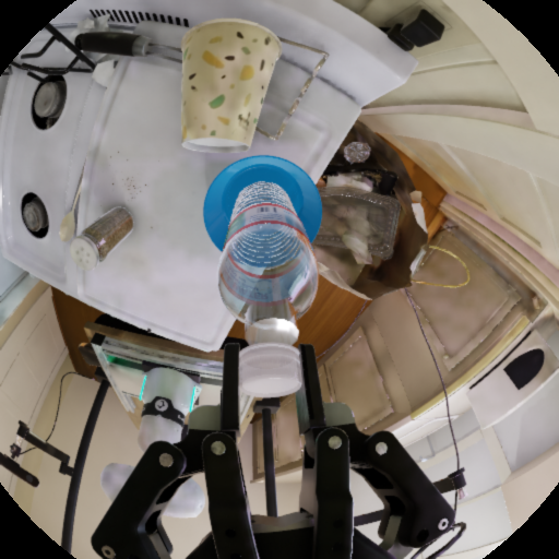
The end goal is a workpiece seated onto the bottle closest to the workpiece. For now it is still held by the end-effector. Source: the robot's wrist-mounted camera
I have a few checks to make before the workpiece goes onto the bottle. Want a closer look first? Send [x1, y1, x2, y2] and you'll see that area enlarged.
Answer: [220, 300, 340, 420]
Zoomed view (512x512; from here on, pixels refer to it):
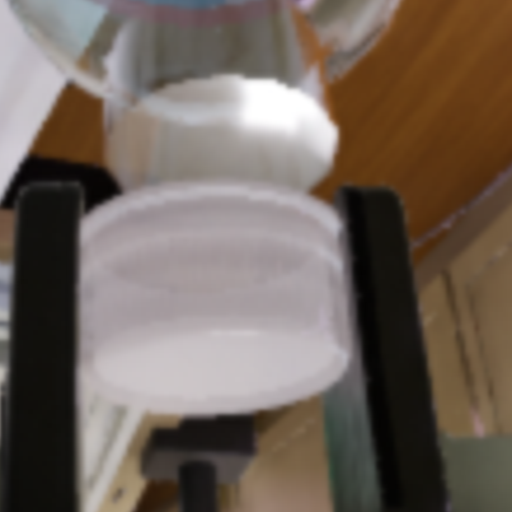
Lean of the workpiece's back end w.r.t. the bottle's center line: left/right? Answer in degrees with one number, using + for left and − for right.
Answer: -1
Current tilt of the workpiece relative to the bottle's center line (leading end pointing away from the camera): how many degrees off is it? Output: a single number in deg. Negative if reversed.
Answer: -9
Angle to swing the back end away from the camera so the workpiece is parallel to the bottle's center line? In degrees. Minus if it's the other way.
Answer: -9
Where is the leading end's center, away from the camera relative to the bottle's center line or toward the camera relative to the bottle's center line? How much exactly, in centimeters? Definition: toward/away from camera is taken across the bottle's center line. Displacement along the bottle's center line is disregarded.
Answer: away, 0.5 cm
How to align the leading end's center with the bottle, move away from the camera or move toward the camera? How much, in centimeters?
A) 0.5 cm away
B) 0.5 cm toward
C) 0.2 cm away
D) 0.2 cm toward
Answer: B
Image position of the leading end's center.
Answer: x=207, y=246
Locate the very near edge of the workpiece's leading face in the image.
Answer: x=202, y=178
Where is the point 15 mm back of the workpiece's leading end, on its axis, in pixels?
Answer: x=216, y=379
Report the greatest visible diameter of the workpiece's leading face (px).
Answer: 274 px
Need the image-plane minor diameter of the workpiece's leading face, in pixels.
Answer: 121 px
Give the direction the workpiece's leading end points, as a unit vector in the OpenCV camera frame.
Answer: [-0.08, -0.70, 0.71]
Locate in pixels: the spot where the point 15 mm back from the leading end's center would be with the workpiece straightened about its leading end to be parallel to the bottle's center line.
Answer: x=213, y=369
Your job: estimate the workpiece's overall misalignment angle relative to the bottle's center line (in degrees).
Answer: 9°
